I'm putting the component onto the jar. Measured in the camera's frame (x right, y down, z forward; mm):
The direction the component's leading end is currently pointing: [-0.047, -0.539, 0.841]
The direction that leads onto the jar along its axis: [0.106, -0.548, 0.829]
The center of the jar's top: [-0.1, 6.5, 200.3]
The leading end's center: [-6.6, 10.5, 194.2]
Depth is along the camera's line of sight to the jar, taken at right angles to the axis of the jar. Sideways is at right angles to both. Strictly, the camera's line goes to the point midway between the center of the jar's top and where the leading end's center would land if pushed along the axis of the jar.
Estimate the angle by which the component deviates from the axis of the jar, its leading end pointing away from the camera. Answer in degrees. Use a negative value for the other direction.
2

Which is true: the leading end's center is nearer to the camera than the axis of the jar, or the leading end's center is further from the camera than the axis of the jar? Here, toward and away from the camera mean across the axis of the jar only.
Further

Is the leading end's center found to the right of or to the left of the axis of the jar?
Left

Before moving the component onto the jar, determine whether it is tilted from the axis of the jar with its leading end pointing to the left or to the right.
Left
